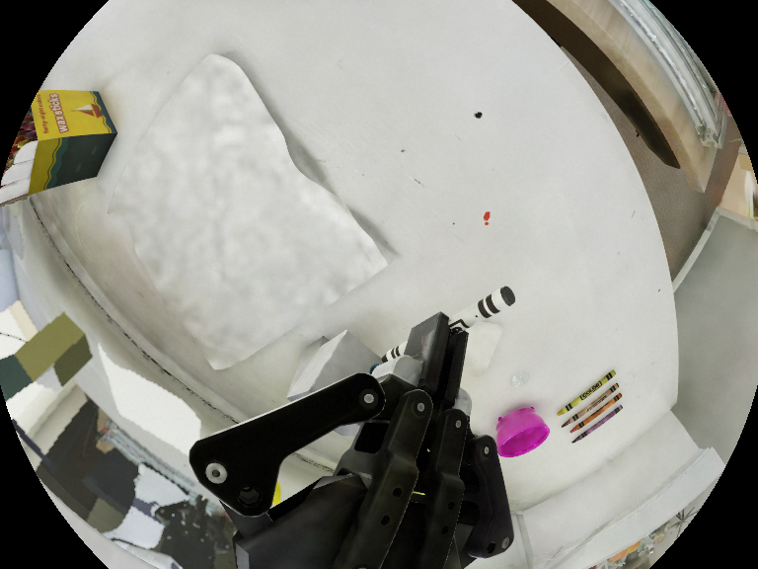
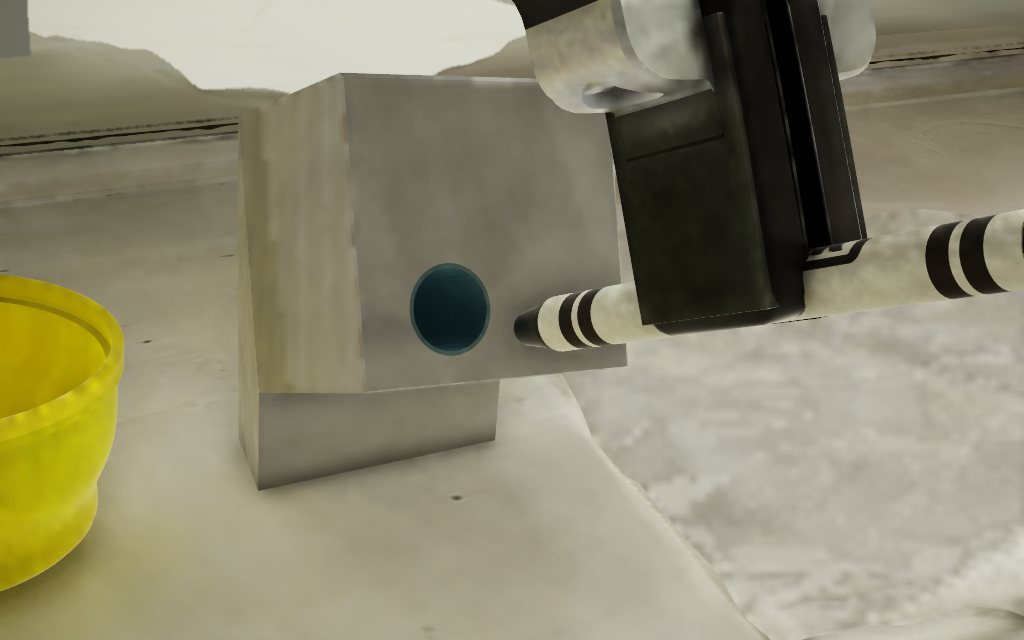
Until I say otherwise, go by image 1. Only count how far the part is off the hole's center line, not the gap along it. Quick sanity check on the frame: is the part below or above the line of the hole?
Above
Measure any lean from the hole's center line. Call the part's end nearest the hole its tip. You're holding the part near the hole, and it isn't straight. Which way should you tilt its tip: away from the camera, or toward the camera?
toward
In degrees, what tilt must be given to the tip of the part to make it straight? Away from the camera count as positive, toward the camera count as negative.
-5°
